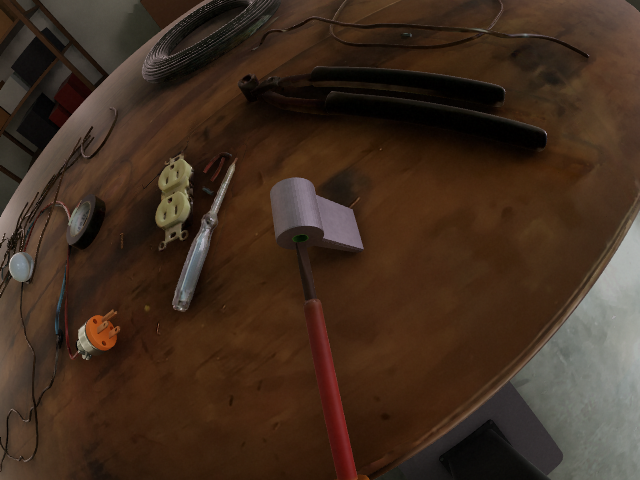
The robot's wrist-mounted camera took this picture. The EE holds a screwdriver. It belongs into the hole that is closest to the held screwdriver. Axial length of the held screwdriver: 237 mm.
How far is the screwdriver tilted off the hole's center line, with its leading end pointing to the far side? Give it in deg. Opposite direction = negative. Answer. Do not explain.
0
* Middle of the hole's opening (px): (300, 238)
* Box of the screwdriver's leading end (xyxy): [295, 241, 305, 244]
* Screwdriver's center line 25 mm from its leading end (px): (309, 289)
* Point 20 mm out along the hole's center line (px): (307, 275)
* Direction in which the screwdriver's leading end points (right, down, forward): [-0.19, -0.87, 0.45]
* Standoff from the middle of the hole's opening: 1 mm
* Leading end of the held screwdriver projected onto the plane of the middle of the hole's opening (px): (300, 241)
